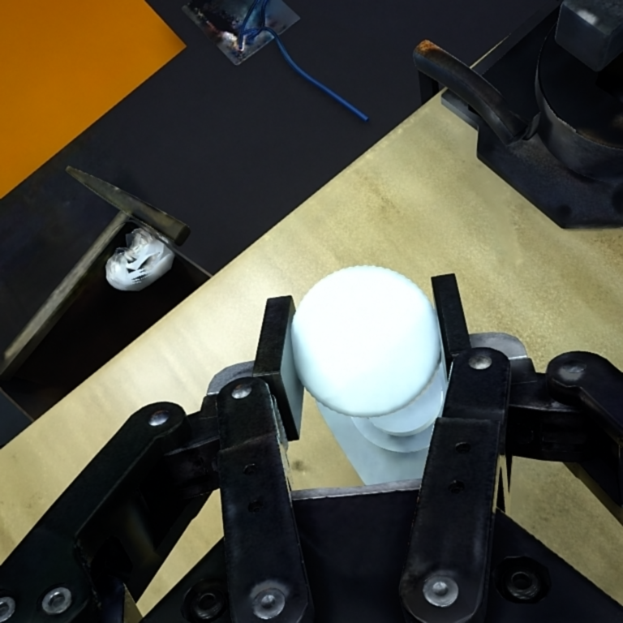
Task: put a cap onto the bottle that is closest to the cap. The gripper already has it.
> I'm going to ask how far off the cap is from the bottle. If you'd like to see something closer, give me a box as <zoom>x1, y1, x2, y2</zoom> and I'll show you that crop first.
<zoom>200, 200, 480, 480</zoom>
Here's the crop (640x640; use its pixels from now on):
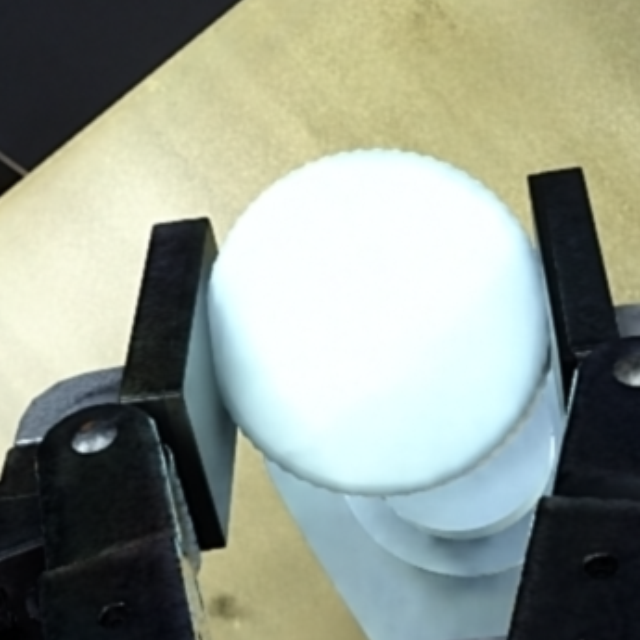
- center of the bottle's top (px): x=453, y=432
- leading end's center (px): x=391, y=330
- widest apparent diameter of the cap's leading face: 322 px
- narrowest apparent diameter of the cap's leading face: 318 px
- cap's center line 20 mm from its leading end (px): x=372, y=320
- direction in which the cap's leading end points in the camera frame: [0.20, 0.10, 0.97]
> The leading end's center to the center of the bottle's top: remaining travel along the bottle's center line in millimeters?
Can't tell exactly when looking along the axis: probably 14 to 37 mm. A look from the side would help.
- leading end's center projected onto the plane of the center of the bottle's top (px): x=421, y=384
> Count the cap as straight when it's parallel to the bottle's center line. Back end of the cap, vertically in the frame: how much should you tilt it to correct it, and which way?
11°, up
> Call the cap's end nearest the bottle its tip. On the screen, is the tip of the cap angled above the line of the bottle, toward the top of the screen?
Yes
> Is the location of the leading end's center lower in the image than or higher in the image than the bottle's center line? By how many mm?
higher, 7 mm
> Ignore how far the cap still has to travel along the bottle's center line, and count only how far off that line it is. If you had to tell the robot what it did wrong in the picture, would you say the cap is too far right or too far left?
I'd say it's too far left.
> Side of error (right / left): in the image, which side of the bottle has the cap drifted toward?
Left
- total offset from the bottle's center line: 9 mm
